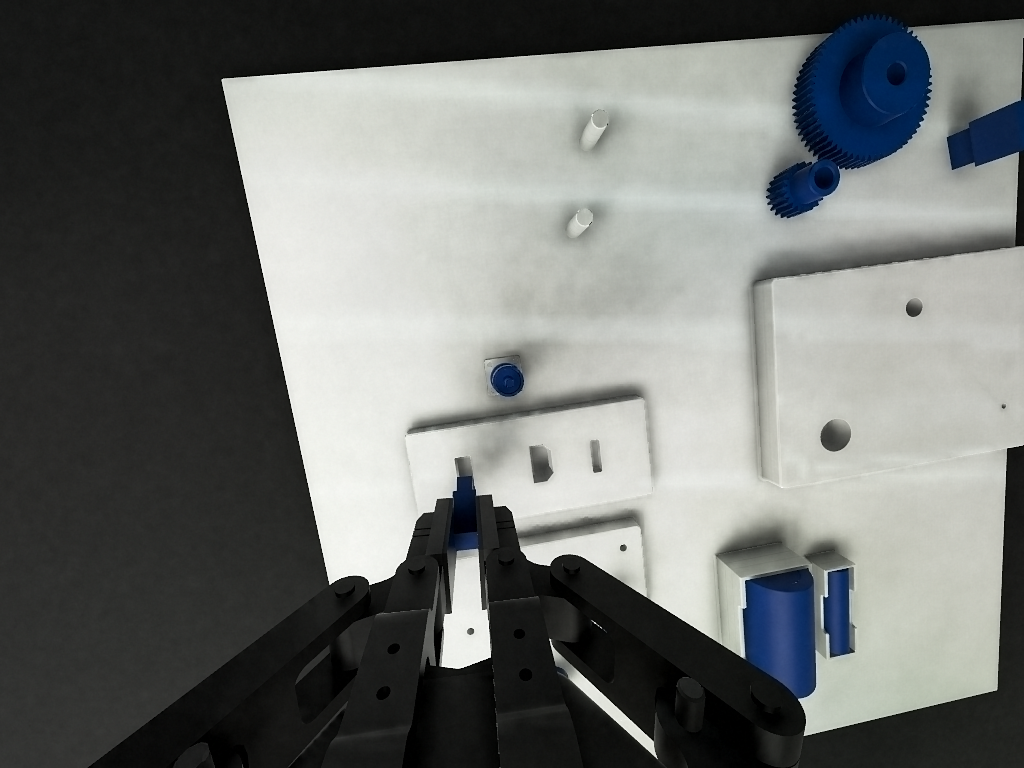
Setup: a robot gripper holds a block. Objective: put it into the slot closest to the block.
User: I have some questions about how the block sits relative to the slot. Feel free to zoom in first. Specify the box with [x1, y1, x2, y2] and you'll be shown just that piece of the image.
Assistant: [410, 450, 560, 600]
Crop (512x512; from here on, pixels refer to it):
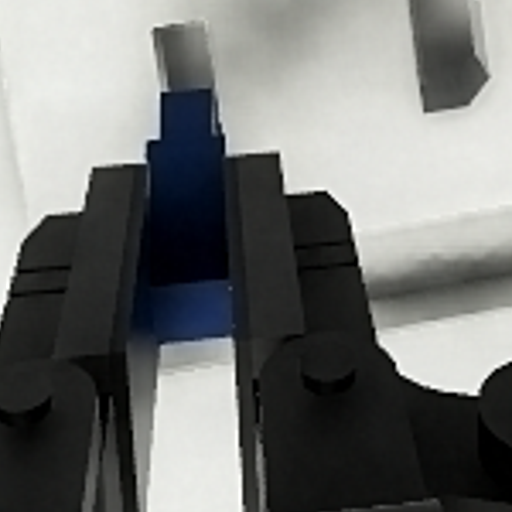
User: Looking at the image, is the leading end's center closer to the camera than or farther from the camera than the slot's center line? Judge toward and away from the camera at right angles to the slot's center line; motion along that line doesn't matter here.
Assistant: Farther
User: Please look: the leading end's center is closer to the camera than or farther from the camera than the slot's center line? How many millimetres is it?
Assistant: Farther, 1.8 mm
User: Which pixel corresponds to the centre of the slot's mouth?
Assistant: (188, 90)
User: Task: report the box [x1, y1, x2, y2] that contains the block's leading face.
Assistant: [160, 87, 220, 195]
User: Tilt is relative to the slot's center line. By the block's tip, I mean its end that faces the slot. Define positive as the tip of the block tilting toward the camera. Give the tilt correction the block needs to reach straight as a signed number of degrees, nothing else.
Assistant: -21
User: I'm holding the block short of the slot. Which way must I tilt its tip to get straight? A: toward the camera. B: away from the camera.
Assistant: B
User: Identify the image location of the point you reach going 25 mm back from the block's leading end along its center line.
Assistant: (192, 304)
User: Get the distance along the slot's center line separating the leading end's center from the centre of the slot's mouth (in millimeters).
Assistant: 13.9 mm
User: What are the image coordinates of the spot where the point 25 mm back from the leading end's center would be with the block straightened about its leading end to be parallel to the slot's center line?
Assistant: (185, 234)
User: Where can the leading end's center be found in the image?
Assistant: (191, 143)
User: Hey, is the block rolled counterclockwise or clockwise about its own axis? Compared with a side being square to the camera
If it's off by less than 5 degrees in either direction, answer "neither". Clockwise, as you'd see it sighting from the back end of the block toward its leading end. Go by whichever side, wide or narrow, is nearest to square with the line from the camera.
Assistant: neither
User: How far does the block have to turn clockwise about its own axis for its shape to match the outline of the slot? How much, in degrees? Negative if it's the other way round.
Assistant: -5
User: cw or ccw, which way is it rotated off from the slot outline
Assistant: cw
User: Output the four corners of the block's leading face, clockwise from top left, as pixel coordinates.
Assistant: (160, 92), (211, 87), (220, 191), (171, 195)
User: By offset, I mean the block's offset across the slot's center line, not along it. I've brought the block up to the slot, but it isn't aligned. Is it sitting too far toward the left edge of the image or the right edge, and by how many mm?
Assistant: The right edge, 0.8 mm
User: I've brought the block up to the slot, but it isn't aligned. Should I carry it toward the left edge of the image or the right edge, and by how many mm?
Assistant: The left edge, 0.8 mm
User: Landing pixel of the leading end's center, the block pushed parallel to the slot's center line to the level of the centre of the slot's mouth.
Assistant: (193, 103)
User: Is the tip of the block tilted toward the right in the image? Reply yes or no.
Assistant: no
